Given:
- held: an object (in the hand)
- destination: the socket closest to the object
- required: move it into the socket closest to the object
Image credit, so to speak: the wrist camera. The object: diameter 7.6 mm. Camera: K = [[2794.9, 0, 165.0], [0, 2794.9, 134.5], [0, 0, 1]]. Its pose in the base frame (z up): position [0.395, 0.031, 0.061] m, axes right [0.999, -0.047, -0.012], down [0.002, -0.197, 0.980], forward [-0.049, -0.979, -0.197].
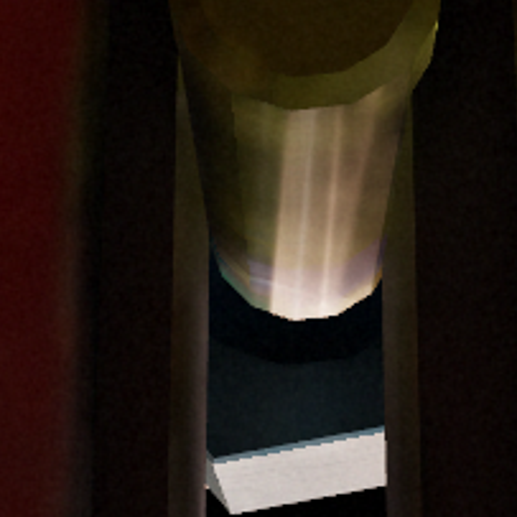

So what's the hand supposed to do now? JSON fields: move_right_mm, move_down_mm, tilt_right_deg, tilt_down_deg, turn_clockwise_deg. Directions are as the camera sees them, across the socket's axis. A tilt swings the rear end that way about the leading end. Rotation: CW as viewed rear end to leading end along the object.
{"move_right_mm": -0.1, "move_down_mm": -1.9, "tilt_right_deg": 0, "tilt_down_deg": 1, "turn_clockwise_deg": 0}
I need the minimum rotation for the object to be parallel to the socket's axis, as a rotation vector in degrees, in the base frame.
[1, 0, 0]
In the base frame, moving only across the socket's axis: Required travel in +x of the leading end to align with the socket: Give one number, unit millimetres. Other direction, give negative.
-0.1
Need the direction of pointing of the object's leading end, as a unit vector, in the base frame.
[0.00, -1.00, 0.03]
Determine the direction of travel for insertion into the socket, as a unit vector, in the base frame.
[0.00, -1.00, 0.00]
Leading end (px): [303, 229]
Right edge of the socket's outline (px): [453, 211]
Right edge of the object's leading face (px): [399, 228]
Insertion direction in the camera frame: [0.05, 0.20, 0.98]
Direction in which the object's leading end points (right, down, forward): [0.05, 0.22, 0.97]
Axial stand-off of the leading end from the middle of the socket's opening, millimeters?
Can't tell exactly from nearly end-on: probably 5 to 18 mm. A side view would settle it.
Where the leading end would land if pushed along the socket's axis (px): [303, 256]
